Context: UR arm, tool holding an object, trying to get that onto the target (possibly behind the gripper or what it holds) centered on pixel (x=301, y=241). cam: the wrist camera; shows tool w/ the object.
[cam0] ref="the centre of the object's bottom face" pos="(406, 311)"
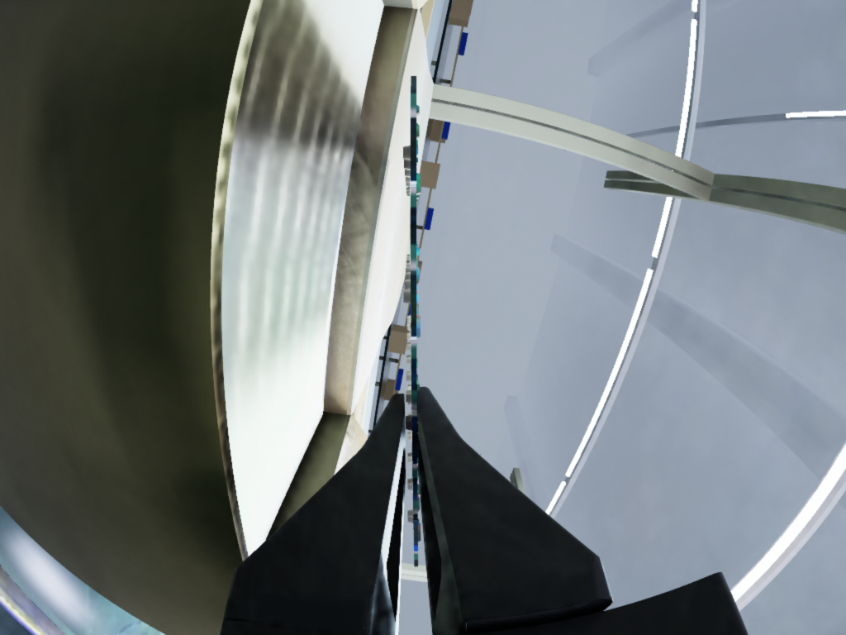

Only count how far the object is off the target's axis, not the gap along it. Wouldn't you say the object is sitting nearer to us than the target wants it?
No

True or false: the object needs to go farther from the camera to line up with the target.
False

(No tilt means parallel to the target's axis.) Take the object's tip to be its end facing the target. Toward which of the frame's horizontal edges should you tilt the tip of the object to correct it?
Toward the top edge

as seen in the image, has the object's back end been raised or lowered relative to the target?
it's been raised.

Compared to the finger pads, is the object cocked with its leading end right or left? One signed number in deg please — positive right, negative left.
-90

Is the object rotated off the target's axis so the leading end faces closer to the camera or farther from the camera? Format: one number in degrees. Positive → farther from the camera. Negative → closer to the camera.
-1

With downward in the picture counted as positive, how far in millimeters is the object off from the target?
+20.1 mm

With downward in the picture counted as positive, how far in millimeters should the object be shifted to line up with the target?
-20.1 mm

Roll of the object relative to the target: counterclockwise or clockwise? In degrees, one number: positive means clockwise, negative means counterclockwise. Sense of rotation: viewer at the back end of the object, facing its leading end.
7

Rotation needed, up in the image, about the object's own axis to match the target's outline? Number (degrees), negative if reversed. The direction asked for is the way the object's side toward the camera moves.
-7
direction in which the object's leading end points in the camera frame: [-1.00, 0.01, -0.03]
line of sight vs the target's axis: 72°
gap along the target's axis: 45.4 mm
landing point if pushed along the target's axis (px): (297, 291)
